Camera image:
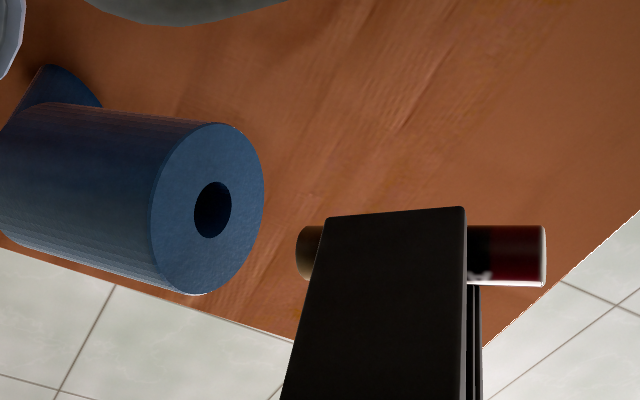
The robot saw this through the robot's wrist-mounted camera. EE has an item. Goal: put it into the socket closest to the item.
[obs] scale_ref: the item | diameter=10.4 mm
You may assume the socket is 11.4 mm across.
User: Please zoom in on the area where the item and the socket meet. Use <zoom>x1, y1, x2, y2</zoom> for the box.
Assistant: <zoom>140, 140, 360, 360</zoom>
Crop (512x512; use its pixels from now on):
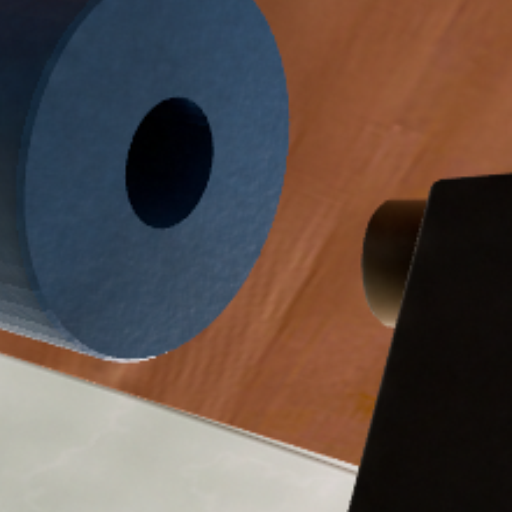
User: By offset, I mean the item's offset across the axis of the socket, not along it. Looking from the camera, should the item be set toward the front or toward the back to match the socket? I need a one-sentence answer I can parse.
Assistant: It should be set toward the front.
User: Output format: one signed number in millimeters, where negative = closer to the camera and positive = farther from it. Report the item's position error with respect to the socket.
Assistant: 5
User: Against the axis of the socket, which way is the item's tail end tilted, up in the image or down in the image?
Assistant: up
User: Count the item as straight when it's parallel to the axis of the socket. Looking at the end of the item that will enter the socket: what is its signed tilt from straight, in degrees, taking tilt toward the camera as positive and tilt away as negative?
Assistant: 7°
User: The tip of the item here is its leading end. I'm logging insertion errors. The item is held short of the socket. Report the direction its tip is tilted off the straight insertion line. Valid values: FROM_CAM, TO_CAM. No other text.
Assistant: TO_CAM
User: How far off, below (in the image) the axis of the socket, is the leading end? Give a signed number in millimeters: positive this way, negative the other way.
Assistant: +4
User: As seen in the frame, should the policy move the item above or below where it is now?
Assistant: Above
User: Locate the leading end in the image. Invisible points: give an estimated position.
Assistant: [370, 262]
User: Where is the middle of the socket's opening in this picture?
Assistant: [170, 163]
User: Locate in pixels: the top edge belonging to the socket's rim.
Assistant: [185, 97]
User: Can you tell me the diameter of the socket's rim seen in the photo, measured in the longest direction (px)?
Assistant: 134 px
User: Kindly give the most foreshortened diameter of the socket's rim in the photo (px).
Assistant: 85 px
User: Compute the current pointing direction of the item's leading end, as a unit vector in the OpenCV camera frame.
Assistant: [-0.93, 0.02, 0.37]
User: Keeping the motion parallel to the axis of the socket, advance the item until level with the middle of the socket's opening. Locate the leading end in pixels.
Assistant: [197, 222]
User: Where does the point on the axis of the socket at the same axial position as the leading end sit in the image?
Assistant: [347, 200]
